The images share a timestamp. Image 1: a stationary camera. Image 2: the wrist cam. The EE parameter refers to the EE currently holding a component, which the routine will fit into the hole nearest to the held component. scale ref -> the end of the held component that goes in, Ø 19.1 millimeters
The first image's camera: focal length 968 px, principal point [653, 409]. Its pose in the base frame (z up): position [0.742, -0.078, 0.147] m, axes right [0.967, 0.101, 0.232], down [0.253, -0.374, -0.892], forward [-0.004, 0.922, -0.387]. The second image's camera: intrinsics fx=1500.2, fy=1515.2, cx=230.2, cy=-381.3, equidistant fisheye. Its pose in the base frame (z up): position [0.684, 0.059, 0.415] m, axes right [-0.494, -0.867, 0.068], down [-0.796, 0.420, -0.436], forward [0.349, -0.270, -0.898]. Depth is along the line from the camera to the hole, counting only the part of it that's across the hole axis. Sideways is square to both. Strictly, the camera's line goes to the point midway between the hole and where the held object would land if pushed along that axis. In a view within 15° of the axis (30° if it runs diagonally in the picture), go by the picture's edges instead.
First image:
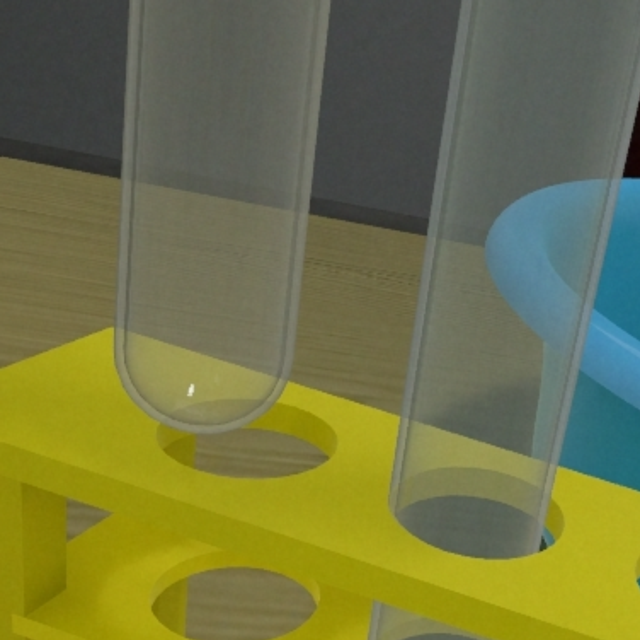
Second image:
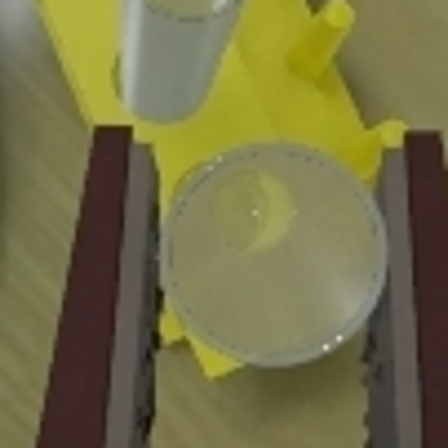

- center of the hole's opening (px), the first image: [250, 436]
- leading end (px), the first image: [200, 428]
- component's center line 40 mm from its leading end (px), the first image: [226, 93]
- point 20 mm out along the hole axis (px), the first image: [261, 290]
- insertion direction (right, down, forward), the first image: [-0.23, 0.89, 0.39]
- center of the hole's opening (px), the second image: [219, 207]
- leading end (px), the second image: [250, 209]
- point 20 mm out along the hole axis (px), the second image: [225, 201]
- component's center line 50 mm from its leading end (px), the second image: [253, 214]
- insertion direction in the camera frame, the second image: [-0.07, 0.44, 0.90]
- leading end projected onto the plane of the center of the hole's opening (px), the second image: [250, 210]
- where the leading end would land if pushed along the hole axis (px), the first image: [199, 445]
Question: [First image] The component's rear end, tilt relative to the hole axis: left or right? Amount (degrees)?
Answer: right, 1 degree
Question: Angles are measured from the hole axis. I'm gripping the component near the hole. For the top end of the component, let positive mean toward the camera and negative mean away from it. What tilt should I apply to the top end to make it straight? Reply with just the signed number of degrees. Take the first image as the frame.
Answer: 6
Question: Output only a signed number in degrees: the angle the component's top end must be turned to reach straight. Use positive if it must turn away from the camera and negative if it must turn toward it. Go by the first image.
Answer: -6
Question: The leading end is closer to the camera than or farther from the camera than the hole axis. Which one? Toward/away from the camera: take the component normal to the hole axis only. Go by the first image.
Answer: closer
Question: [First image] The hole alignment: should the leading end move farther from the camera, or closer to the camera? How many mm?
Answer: farther, 3.2 mm
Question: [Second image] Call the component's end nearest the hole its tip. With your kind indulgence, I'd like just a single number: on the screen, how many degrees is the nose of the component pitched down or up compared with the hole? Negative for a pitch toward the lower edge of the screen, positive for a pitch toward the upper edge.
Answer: +5°
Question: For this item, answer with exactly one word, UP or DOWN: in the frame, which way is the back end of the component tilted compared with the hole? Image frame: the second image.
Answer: DOWN
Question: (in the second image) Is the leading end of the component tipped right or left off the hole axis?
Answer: right
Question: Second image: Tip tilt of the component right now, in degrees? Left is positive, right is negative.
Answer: -4°
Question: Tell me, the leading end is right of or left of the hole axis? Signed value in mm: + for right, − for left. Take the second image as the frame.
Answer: 6.5
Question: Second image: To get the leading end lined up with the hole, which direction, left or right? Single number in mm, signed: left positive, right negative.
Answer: 6.5
